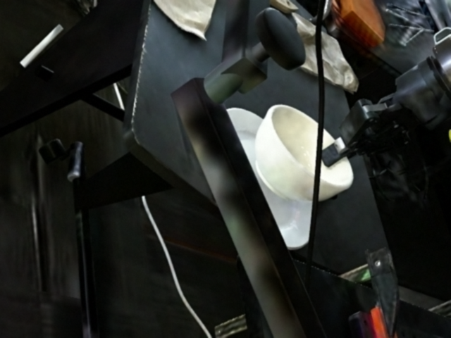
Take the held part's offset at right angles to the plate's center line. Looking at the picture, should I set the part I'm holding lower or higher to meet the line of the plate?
higher

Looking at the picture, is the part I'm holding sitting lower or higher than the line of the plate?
lower

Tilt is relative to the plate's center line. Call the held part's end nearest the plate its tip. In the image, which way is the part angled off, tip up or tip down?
Tip down

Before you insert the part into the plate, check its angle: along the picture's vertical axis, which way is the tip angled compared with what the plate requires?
Down

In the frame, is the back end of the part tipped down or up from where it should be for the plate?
up
